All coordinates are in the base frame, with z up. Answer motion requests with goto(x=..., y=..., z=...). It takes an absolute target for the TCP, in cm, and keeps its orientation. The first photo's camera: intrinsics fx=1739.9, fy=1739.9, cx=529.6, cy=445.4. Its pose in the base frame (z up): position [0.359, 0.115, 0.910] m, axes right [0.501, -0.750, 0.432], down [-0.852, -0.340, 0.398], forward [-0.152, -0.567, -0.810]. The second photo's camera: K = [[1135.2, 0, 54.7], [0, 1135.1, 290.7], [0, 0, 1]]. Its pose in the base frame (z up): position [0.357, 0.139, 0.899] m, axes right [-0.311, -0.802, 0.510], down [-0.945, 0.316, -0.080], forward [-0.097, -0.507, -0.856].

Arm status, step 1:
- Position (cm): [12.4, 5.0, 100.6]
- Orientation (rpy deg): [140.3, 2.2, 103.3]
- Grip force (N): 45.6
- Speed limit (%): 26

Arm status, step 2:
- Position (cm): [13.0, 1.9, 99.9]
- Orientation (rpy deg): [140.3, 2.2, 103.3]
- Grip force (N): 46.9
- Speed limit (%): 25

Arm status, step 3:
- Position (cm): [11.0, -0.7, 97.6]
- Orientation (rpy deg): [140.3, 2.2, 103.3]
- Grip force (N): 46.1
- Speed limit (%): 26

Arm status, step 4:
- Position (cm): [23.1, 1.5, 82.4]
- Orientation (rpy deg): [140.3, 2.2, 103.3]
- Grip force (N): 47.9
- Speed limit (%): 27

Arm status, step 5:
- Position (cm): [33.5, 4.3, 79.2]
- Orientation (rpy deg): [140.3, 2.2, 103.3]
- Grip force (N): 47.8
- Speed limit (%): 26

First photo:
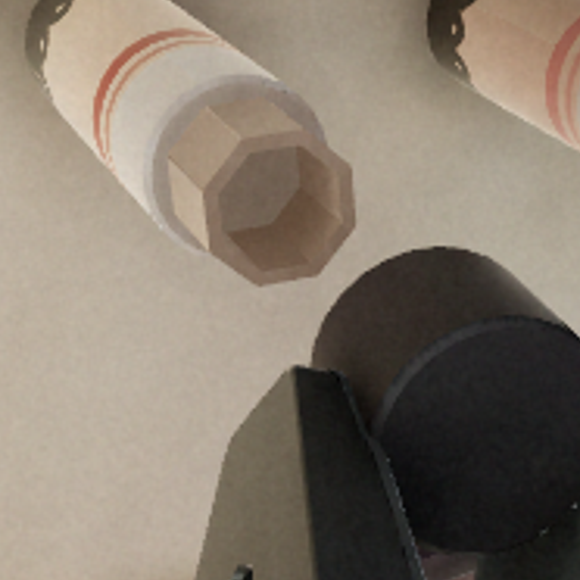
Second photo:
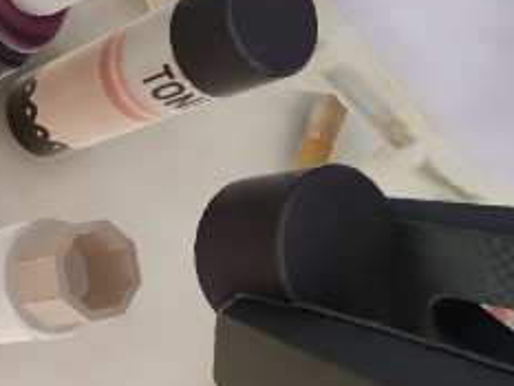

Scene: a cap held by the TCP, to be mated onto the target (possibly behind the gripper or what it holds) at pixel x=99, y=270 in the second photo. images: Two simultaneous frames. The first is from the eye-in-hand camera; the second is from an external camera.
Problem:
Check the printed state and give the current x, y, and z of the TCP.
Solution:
[33.5, 4.3, 79.2]
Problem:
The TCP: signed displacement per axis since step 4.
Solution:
[10.4, 2.8, -3.2]
